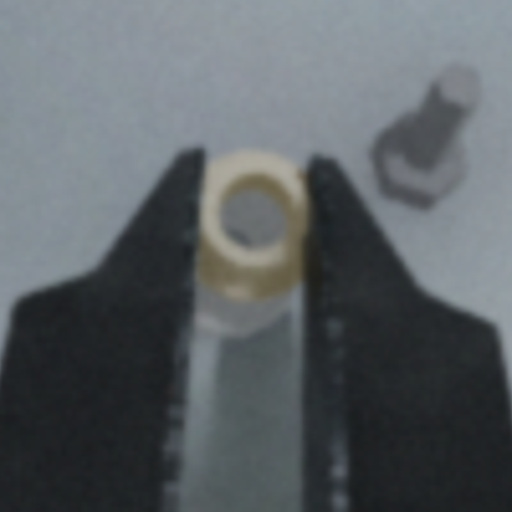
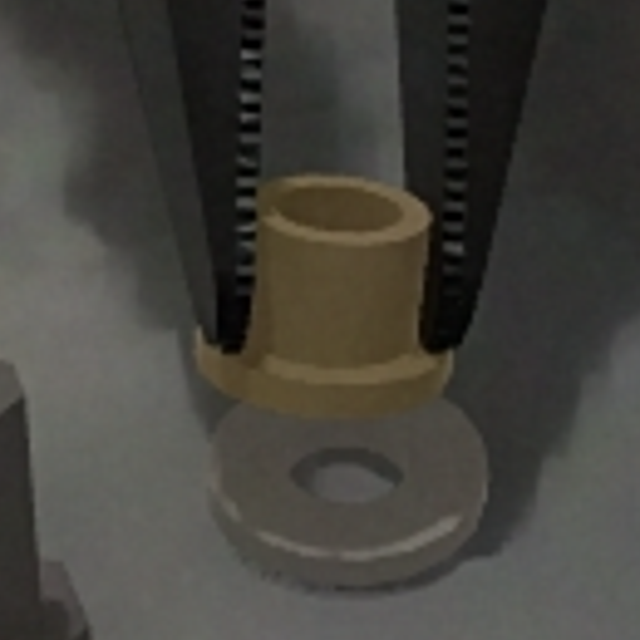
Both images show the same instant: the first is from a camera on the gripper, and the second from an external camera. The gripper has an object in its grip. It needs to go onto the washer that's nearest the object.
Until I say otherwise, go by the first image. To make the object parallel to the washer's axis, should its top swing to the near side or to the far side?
Far side
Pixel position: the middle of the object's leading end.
(251, 227)
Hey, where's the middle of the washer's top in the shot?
(224, 251)
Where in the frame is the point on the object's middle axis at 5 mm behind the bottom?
(253, 218)
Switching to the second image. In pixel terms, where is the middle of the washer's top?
(347, 460)
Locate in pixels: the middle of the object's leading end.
(322, 363)
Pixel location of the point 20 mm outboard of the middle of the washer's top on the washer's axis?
(359, 168)
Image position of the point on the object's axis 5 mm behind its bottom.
(330, 278)
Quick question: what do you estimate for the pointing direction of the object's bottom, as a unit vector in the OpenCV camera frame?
[-0.18, 0.86, 0.48]
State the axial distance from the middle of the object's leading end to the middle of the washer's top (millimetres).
7
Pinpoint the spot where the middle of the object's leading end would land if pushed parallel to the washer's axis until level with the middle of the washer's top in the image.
(319, 459)
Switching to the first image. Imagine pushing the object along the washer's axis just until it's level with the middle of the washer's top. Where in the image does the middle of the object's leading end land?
(240, 255)
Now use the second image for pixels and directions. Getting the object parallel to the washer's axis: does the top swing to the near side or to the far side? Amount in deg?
15° to the near side
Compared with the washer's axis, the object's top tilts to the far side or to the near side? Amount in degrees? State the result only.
15° to the far side
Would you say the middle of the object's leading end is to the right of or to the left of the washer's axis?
Left
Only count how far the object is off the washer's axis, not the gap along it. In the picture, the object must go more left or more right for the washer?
More right
